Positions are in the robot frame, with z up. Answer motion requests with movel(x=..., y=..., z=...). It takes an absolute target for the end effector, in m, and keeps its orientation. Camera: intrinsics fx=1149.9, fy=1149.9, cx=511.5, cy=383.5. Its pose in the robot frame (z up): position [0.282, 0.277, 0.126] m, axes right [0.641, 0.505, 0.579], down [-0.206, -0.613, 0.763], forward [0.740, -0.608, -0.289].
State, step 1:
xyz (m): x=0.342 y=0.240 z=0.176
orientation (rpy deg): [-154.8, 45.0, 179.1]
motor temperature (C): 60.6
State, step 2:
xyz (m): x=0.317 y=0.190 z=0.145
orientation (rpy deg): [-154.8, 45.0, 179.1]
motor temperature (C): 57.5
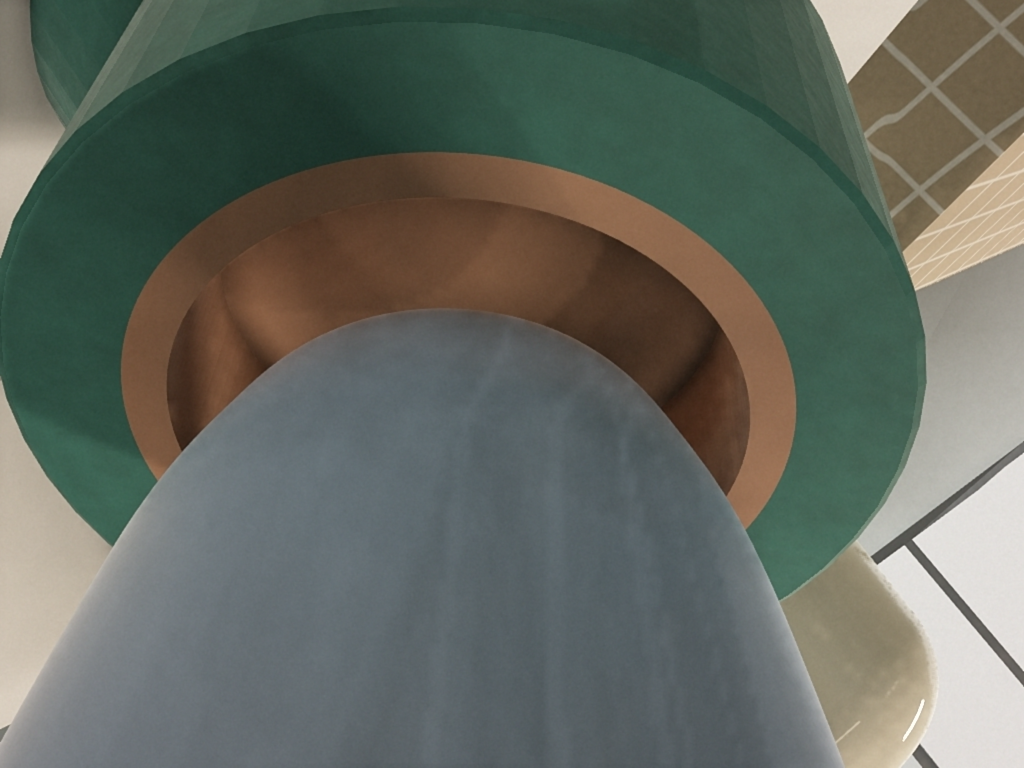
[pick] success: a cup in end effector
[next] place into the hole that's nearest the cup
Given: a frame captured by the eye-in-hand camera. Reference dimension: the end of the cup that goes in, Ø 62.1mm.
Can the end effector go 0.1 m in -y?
movel(x=0.317, y=0.090, z=0.145)
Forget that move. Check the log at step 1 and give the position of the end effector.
x=0.342 y=0.240 z=0.176
